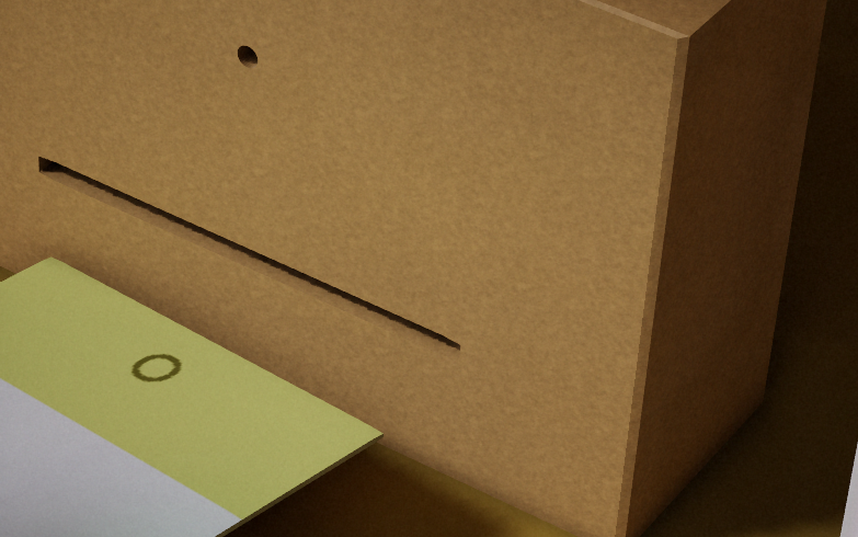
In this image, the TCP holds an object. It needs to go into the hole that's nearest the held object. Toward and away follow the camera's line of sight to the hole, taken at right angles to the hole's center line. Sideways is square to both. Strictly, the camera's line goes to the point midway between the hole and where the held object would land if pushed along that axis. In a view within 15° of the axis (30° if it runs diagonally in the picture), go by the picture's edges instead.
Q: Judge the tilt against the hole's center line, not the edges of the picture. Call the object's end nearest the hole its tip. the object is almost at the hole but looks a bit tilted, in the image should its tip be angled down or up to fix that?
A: its tip should be angled up.
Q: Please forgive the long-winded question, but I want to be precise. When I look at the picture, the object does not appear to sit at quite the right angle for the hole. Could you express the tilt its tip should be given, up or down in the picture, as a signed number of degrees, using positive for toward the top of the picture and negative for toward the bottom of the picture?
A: +8°
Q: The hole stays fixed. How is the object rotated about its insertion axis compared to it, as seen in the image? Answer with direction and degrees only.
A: counterclockwise 9 degrees
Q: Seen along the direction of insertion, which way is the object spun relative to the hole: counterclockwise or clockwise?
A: It's spun counterclockwise.
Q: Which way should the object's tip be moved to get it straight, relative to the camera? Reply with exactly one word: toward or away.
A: away
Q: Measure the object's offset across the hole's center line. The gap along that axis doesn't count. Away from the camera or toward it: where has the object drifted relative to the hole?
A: Away from it
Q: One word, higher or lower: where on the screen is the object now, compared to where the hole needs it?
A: lower
